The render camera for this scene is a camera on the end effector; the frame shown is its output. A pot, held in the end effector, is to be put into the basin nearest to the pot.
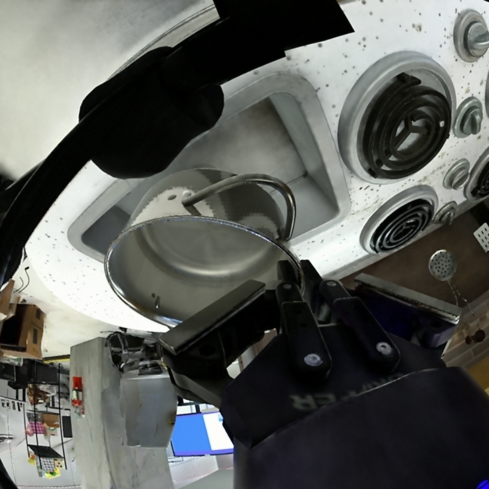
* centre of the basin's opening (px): (213, 225)
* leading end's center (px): (210, 228)
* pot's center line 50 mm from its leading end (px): (203, 280)
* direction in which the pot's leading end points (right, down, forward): [0.00, -0.72, 0.69]
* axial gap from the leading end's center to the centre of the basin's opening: 21.7 mm
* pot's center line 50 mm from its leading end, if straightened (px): (219, 284)
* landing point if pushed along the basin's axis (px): (207, 209)
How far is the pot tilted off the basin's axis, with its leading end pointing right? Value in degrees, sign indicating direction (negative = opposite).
11
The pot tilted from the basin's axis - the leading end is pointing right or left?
right
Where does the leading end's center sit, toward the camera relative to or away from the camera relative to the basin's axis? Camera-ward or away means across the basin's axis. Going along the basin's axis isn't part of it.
toward
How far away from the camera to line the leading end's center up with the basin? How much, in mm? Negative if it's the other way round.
21.5
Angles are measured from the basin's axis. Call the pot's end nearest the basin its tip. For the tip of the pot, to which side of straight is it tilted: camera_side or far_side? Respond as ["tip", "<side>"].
["tip", "far_side"]
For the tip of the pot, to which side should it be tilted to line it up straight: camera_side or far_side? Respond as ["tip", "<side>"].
["tip", "camera_side"]
